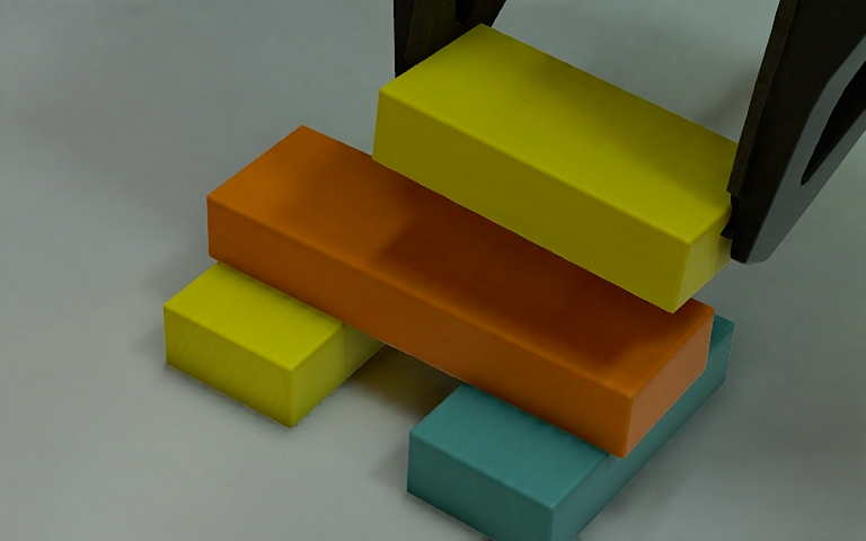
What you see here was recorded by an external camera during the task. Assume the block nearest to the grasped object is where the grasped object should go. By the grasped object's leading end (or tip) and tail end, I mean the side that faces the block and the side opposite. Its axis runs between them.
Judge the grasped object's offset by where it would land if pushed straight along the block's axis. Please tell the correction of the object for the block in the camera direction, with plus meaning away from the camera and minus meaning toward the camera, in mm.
+8.6 mm
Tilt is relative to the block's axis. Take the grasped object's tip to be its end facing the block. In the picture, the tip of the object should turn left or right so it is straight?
right
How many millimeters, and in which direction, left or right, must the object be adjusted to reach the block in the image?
18.0 mm, left
